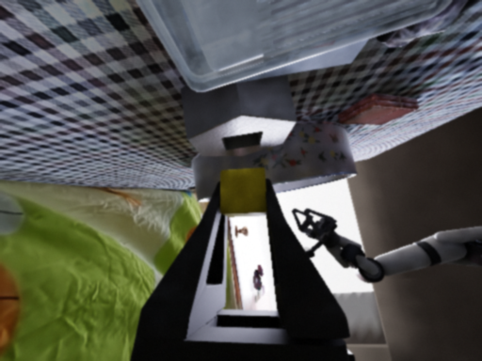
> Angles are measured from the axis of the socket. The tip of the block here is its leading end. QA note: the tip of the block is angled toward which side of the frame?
Right
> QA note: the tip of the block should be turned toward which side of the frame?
Left
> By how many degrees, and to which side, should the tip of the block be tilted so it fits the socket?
7.0° to the left
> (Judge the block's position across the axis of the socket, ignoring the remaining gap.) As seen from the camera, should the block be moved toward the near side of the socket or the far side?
far
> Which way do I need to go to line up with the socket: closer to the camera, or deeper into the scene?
Deeper into the scene.
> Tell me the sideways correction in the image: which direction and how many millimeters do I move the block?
Right, 2.8 mm
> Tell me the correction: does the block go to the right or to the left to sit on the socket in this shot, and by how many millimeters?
To the right, 2.8 millimeters
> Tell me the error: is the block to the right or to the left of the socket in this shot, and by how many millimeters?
To the left, 2.8 millimeters
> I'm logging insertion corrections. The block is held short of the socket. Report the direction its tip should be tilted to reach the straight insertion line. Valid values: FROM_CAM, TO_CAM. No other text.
TO_CAM
